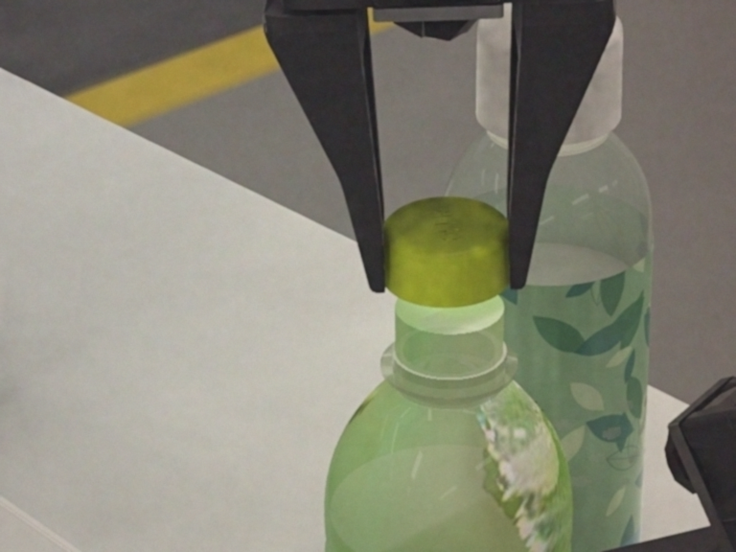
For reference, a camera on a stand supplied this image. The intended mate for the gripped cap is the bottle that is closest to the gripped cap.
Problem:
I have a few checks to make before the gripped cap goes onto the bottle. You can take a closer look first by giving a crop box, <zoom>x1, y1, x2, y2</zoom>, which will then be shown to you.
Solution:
<zoom>340, 160, 570, 390</zoom>
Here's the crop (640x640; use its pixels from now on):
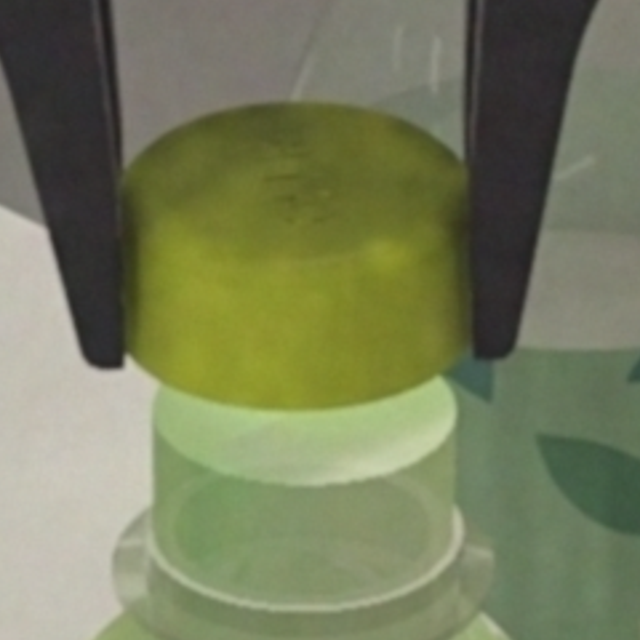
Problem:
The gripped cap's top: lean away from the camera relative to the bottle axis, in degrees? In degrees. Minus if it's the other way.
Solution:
0
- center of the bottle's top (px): [303, 407]
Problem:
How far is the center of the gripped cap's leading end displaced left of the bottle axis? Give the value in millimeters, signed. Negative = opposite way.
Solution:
+1
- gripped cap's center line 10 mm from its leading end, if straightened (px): [296, 216]
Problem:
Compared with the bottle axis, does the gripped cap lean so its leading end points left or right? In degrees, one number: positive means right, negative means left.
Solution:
+1
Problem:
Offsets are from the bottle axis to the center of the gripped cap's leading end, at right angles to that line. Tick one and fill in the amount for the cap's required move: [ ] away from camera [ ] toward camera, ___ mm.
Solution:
Toward camera, 2 mm
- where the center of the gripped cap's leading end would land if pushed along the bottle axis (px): [297, 395]
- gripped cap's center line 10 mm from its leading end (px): [295, 217]
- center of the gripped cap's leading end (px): [297, 321]
